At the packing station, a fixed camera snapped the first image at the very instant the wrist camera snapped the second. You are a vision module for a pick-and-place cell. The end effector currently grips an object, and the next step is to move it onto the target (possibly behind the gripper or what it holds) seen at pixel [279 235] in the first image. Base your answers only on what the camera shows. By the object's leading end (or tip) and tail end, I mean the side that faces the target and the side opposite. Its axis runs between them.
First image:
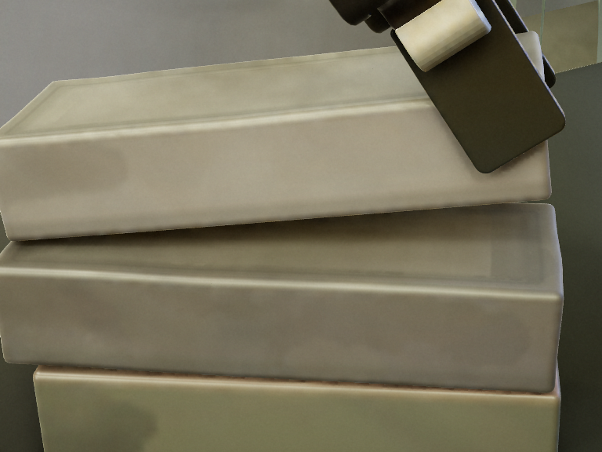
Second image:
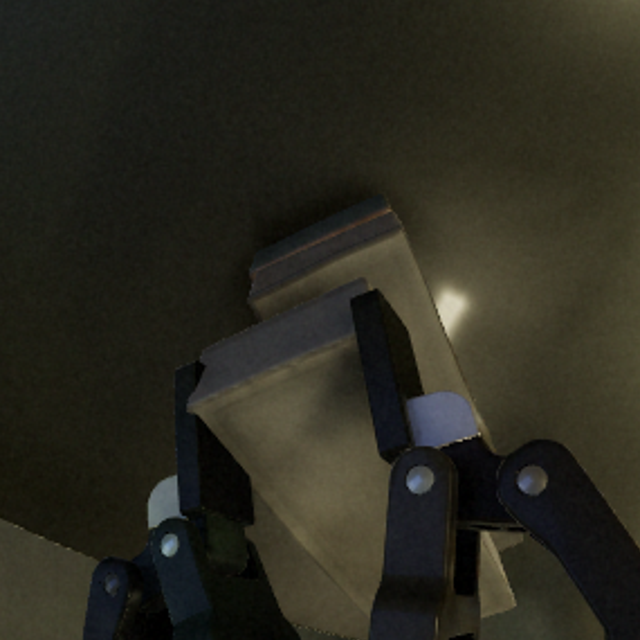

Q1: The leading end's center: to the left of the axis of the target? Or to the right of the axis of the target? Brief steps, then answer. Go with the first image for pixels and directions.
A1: Leading end at (284, 184), target at (279, 235)
Gap along the axis ≈ 7.5 mm
Pushed straight on, it lands at (285, 212)
Its miss has a component of 6.9 px right
Scale that way ≈ 4.09 px/mm
Offset = 6.9 / 4.09 = 1.7 mm
=> Right

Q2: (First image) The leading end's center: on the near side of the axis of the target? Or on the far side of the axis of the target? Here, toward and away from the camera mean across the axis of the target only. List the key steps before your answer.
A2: The first image: leading end at (284, 184), target at (279, 235)
The second image: leading end at (377, 473), target at (411, 442)
Let g be the gap along the axis, d the offset away from the first image's camera, and s the offset to the right in the first image
s ≈ 1.7 mm
In the first image it looks 12.3 mm out along the axis: 0.9 g + 0.43 d = 12.3
In the second image it looks -12.5 mm across the axis (right is positive): -0.93 d - 0.36 s = -12.5
Solving: g = 7.6 mm, d = 12.8 mm
=> Far side

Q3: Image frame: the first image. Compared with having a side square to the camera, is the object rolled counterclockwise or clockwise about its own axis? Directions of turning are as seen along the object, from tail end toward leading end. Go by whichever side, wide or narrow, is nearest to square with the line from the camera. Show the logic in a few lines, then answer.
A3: Across its leading end, its midline runs from (40, 205) to (548, 162)
Square to the camera, that would run from (27, 227) to (540, 142)
So it's rolled about 12° clockwise
=> Clockwise

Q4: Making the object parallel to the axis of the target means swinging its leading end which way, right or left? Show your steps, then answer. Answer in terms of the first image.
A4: Leading end at (284, 184)
20 mm back along its center line: (271, 107)
If it were straight, that would be at (280, 108)
The difference has a component of 9.0 px left
At about 4.17 px/mm, that's 9.0 / 4.17 = 2.2 mm
Its tail end leans asin(2.2 / 20) = 6° that way, so its leading end points right
=> Left

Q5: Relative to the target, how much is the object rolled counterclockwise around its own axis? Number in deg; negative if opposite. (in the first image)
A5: +1

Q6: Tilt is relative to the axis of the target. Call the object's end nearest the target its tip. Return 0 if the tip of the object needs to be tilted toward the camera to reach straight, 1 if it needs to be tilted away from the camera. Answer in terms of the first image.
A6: 1

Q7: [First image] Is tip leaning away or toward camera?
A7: toward
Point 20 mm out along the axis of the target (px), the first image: (275, 157)
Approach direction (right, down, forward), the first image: [0.04, 0.90, 0.43]
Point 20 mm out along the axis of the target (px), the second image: (420, 481)
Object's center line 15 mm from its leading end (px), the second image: (382, 508)
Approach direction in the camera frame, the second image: [-0.07, -0.46, 0.89]
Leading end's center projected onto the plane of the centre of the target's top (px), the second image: (375, 458)
